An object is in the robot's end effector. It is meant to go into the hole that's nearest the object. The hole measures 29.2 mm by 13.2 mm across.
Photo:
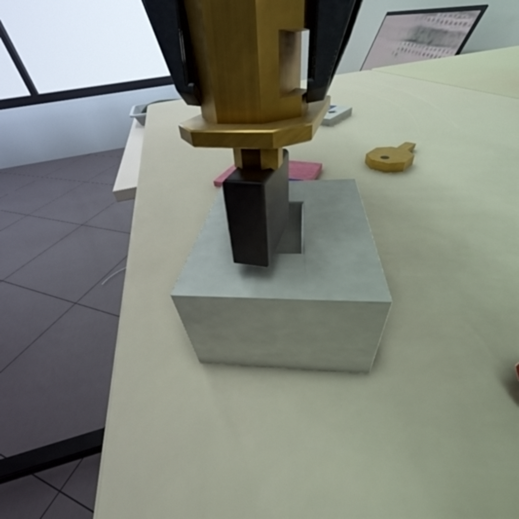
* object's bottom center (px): (263, 241)
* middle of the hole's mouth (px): (282, 224)
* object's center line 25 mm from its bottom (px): (258, 153)
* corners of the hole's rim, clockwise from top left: (266, 202), (303, 201), (303, 252), (256, 252)
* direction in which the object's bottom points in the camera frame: [0.06, 0.80, 0.59]
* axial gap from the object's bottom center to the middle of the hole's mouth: 3.9 mm
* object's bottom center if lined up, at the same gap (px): (281, 214)
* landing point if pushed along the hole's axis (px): (264, 251)
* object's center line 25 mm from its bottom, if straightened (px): (254, 156)
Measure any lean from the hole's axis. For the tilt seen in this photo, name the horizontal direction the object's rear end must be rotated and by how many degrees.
Left, 2°
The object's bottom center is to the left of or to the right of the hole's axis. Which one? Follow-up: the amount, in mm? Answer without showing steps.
6.3 mm left
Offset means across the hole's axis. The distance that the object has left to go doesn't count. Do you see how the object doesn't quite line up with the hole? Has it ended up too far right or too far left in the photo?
It's ended up too far left.
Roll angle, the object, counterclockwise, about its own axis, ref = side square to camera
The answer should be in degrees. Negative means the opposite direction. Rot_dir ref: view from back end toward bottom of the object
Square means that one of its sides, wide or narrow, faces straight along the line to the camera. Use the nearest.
-18
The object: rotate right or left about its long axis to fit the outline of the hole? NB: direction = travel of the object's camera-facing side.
right
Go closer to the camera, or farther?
Farther.
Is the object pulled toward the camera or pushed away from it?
pulled
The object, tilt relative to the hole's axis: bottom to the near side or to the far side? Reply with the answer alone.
near side
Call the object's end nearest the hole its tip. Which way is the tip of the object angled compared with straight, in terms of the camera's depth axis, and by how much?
Toward the camera, 4°
